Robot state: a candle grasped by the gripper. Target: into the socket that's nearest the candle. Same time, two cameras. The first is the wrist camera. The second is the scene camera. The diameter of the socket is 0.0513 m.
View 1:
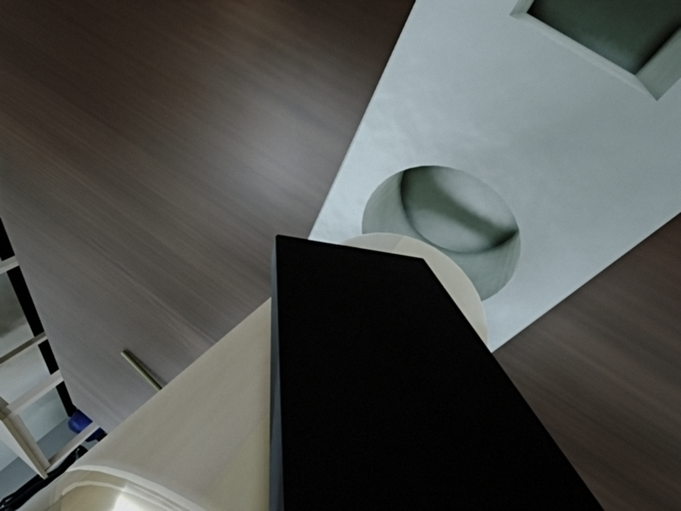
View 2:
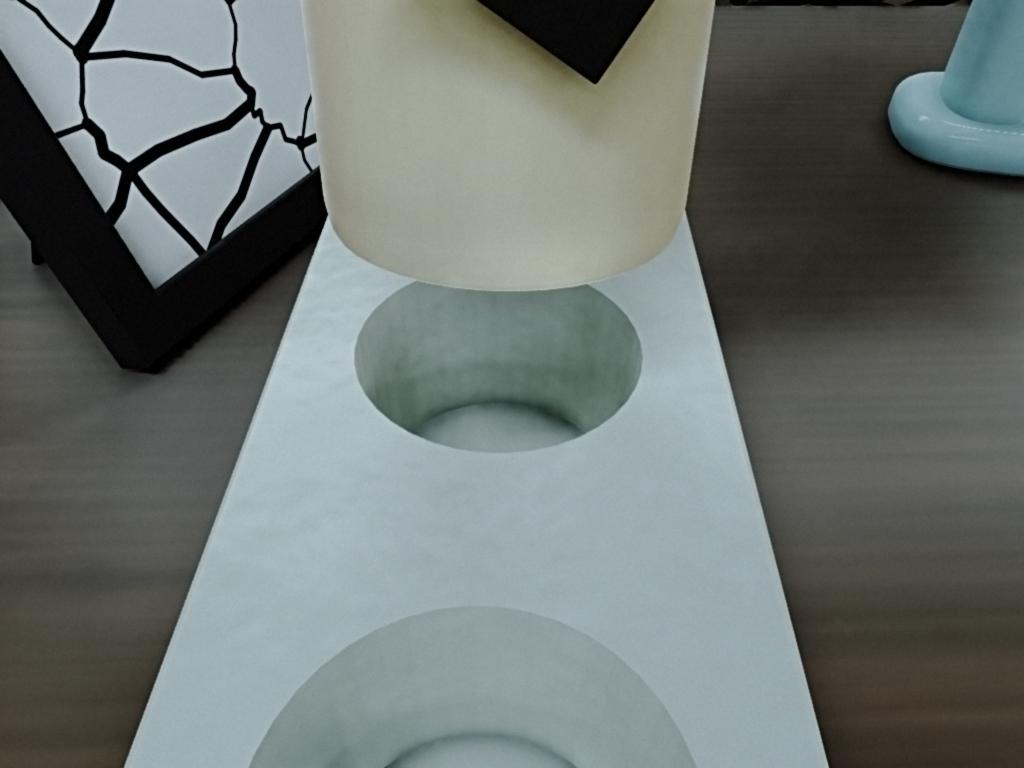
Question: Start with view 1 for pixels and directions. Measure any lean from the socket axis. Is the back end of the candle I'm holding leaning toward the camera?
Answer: Yes.
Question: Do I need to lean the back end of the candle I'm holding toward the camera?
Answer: No.
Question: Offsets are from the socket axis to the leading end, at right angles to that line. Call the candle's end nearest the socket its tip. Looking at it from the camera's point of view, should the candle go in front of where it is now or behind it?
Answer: front
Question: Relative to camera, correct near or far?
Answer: Near
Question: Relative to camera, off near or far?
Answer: Far
